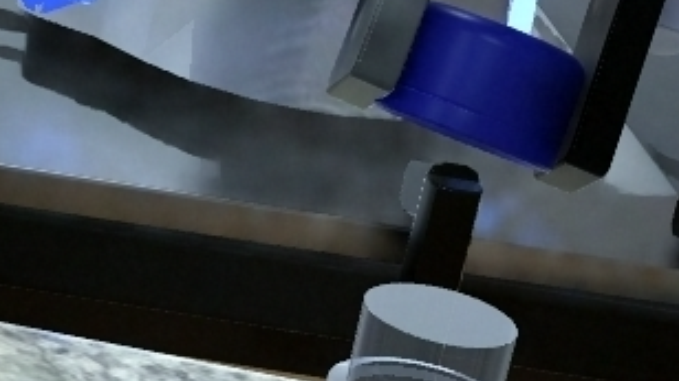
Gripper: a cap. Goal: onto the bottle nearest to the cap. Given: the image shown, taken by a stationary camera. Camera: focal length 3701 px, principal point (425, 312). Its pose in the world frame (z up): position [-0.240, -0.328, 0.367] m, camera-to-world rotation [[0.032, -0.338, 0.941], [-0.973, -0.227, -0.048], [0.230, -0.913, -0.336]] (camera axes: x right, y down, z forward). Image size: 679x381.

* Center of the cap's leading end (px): (459, 138)
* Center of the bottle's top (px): (440, 314)
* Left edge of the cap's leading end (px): (367, 102)
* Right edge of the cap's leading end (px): (551, 174)
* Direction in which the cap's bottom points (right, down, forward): [-0.36, 0.93, 0.01]
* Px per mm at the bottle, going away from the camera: 2.1
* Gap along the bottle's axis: 26.4 mm
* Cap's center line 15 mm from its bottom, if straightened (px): (481, 48)
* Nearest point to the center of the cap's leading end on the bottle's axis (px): (480, 159)
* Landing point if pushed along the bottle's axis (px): (420, 291)
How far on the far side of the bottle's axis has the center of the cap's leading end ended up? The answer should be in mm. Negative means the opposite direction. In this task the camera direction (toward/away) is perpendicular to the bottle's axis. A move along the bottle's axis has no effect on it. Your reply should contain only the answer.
8.4
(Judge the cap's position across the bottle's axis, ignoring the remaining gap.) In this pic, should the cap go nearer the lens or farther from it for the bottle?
Nearer
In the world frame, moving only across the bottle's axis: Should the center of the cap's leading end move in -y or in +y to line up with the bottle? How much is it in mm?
-y, 3.5 mm
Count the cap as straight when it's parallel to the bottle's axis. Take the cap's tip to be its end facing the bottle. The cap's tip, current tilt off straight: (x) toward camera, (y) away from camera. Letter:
x
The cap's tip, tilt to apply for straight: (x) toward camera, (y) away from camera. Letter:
y
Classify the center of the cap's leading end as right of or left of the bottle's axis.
Left
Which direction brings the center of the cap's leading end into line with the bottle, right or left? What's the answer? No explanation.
Right
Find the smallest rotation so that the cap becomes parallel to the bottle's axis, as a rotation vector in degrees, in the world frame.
[-8, -18, 0]
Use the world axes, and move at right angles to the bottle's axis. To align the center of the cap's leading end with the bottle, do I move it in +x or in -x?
-x
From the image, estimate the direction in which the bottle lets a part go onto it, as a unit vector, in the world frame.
[0.00, 0.00, -1.00]
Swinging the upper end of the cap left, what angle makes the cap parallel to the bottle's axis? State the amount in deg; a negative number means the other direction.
7
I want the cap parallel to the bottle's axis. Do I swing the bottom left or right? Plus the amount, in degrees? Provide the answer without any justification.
Right, 7 degrees
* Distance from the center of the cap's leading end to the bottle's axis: 9.2 mm
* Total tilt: 20 degrees
